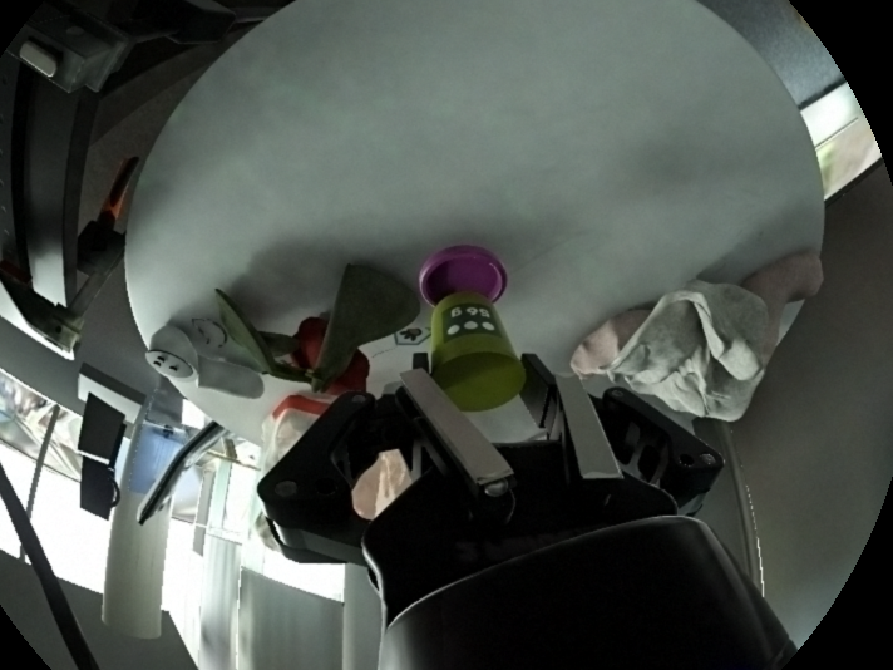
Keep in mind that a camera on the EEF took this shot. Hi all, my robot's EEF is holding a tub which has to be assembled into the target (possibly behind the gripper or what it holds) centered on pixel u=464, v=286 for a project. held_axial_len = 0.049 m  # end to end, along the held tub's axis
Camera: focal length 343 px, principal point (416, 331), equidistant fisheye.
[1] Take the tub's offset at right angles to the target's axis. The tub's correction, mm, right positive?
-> 1.8 mm

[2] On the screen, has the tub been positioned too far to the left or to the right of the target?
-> It has been positioned too far to the left.

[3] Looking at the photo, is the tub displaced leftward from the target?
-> Yes

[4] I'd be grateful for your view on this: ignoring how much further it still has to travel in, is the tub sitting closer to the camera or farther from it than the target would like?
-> farther

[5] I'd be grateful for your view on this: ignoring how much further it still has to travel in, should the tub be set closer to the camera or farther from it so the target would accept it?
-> closer

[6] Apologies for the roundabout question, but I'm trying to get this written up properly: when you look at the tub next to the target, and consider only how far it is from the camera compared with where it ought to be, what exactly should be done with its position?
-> Move it closer to the camera

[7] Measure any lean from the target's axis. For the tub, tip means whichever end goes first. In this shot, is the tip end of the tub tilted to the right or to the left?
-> It's tilted to the left.

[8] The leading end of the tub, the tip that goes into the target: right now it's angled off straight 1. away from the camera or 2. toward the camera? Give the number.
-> 1

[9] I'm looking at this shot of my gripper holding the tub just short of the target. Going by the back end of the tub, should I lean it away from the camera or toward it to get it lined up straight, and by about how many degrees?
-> Away from the camera, 9°
